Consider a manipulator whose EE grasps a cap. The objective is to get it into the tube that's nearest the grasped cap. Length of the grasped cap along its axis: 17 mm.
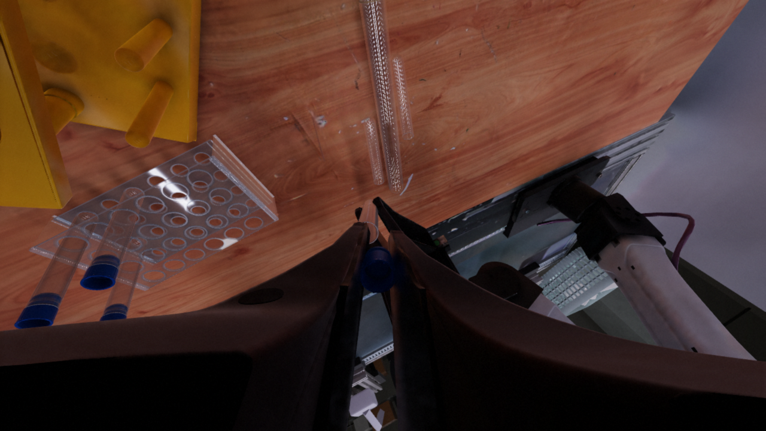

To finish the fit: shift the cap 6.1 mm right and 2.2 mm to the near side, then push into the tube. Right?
No. That move goes the wrong way. Shift the cap 6.1 mm left and 2.2 mm to the near side. Then guide it straight in.
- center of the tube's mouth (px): (366, 233)
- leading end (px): (378, 257)
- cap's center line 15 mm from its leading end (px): (378, 274)
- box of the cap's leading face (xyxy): [365, 245, 391, 269]
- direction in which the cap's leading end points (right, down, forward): [-0.02, -0.24, 0.97]
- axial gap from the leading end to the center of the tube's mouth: 25.4 mm
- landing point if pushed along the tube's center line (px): (378, 238)
